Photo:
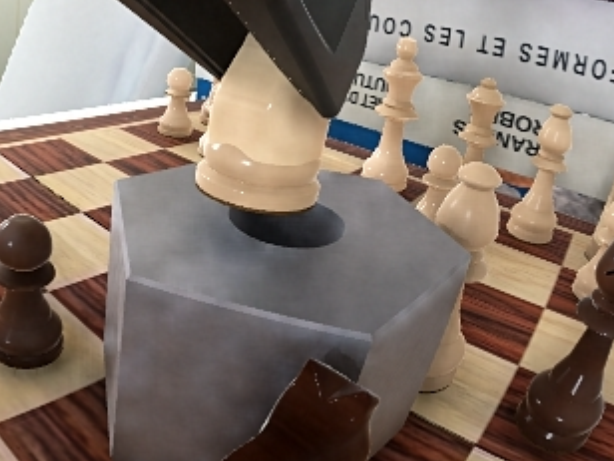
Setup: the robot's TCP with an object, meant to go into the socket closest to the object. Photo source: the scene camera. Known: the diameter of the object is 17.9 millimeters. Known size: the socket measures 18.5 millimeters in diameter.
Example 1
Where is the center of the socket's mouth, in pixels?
(287, 218)
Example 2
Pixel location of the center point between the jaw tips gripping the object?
(297, 68)
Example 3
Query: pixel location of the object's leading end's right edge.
(316, 201)
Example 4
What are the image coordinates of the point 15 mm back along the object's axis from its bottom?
(274, 88)
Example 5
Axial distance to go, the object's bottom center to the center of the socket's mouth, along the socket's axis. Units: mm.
6 mm
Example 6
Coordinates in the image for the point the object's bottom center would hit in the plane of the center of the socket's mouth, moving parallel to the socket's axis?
(250, 227)
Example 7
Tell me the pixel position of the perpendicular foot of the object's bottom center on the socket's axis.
(293, 183)
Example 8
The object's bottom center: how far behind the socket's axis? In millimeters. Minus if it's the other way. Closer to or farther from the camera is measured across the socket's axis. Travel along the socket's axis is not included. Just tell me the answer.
-5
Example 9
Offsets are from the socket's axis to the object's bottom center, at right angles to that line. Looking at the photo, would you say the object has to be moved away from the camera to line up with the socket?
Yes
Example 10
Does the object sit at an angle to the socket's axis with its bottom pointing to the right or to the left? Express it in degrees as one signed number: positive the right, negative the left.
-2.0
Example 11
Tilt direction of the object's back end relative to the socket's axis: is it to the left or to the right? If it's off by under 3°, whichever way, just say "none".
none
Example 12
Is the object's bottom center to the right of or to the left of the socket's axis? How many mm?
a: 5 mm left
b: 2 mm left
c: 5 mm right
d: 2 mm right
a
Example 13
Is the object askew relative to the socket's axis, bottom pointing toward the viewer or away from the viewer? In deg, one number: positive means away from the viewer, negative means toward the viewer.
-4.6
